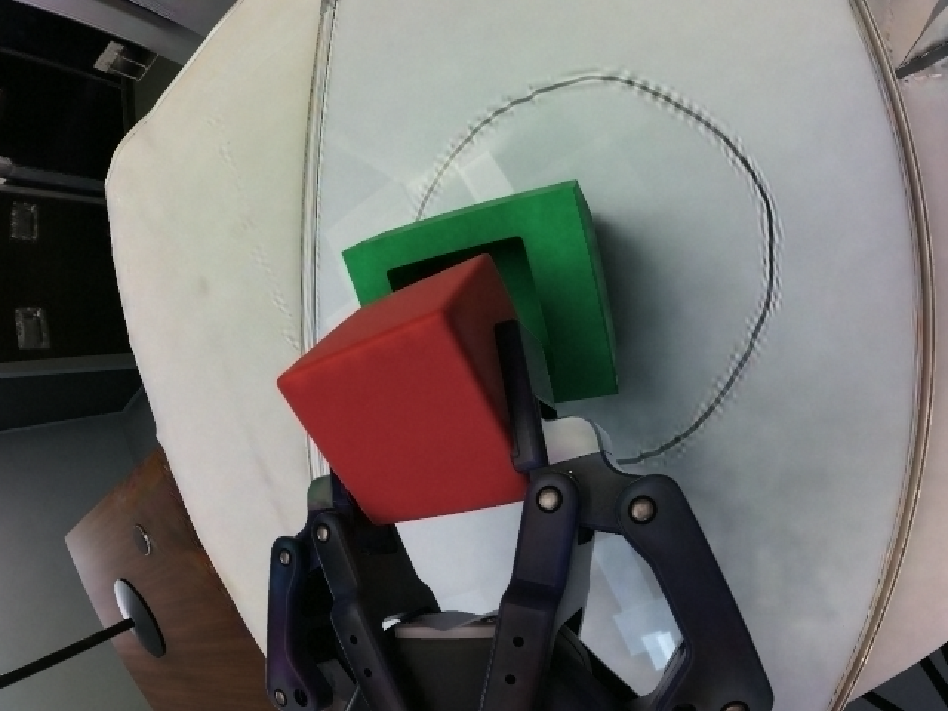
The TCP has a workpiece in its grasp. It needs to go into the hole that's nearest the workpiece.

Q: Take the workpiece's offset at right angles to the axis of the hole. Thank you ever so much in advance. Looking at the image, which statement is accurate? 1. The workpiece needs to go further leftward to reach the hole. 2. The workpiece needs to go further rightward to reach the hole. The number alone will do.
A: 2
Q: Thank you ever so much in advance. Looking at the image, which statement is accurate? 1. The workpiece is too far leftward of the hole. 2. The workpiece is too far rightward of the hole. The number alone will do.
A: 1
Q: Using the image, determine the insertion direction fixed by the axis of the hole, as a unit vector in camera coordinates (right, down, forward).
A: [0.23, -0.43, 0.87]
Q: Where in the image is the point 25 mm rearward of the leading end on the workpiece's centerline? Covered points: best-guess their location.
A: (430, 388)
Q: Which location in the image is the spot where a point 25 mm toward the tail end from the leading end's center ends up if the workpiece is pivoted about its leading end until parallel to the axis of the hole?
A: (429, 387)
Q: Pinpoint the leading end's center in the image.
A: (453, 349)
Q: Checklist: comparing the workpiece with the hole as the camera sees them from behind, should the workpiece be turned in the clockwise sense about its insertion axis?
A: Yes
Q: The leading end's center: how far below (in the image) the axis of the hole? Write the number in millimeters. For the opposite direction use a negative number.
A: 2.2
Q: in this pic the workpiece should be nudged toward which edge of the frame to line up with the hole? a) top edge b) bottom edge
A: a
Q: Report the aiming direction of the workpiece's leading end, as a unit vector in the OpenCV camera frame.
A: [0.21, -0.44, 0.87]
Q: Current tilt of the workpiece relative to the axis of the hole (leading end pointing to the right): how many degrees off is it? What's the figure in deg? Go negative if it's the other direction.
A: -1.1
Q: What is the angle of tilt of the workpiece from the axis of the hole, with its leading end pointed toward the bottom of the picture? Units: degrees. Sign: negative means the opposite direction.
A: -0.8
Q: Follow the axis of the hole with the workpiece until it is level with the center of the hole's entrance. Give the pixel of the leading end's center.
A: (468, 327)
